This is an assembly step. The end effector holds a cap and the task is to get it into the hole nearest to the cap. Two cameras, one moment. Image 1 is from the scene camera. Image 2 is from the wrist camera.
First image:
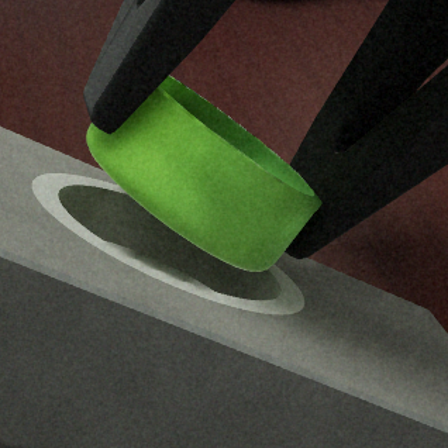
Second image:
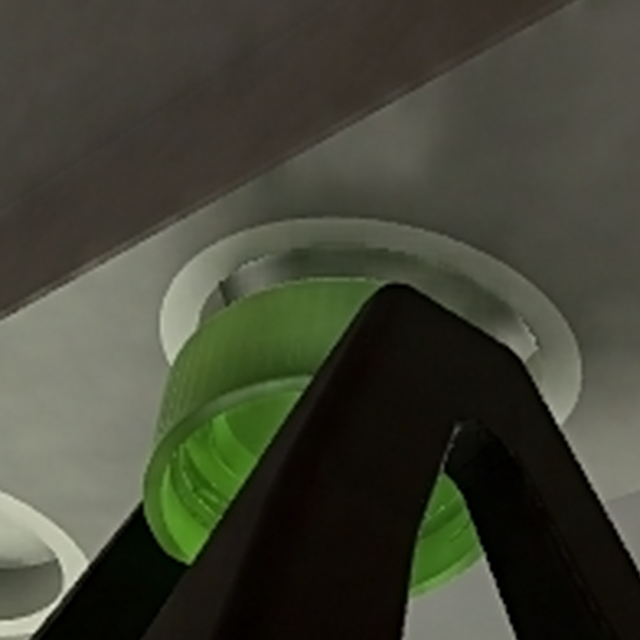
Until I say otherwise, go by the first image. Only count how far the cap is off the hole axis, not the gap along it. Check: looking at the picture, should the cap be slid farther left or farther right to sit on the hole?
Farther right

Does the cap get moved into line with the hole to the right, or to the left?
right

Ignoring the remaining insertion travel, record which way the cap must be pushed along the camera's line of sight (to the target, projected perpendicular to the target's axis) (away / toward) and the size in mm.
Toward, 1.3 mm

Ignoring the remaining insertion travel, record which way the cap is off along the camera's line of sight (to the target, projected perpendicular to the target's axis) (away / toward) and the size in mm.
Away, 1.3 mm

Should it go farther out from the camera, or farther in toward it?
Farther in toward the camera, 1.3 mm.

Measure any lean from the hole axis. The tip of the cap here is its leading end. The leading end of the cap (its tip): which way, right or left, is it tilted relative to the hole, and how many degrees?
Left, 12°

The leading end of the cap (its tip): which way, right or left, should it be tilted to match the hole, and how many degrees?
Right, 12°

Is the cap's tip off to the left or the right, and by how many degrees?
The left, 12°
